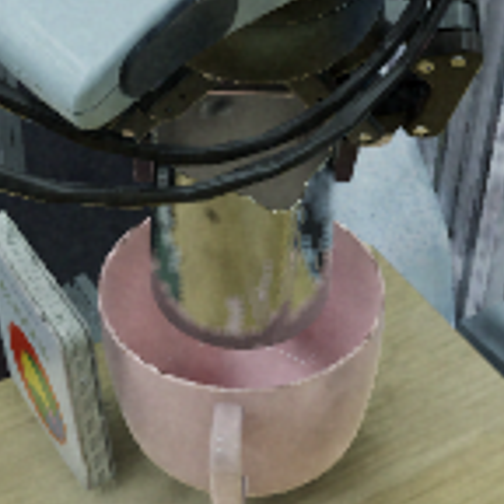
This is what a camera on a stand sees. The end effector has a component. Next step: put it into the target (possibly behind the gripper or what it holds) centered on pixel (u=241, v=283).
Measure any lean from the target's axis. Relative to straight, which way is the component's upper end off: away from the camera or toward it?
Its upper end is off toward the camera.
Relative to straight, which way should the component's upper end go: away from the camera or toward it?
Its upper end should go away from the camera.
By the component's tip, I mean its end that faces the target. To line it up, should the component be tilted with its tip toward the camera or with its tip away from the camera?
Tilt it 8° with its tip toward the camera.
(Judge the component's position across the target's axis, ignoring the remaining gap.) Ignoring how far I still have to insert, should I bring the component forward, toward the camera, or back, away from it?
I should bring it back.
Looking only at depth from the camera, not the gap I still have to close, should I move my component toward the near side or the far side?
Toward the far side.
